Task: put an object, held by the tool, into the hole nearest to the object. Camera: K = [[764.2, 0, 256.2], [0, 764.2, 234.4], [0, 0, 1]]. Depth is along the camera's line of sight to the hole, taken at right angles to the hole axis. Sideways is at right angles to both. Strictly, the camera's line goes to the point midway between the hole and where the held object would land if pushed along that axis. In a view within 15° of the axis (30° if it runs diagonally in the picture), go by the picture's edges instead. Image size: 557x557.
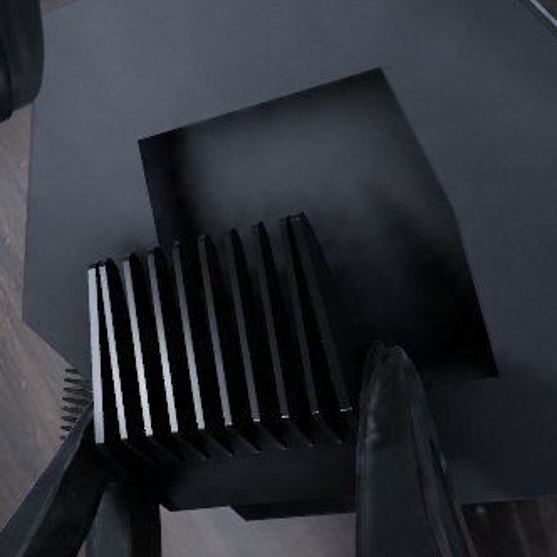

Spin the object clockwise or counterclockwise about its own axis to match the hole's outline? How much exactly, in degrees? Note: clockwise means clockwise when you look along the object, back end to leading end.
0°
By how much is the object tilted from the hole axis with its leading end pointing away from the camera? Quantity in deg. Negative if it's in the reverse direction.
0
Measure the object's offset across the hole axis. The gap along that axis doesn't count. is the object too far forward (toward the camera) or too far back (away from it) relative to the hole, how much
too far back, 21 mm
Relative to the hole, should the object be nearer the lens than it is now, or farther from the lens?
Nearer
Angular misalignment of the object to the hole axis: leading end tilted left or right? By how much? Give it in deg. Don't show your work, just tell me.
0°
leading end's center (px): x=246, y=365
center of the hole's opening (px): x=304, y=261
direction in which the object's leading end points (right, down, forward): [0.27, -0.37, 0.89]
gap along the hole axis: 5 mm
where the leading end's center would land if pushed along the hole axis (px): x=254, y=350
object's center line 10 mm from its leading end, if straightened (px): x=229, y=396
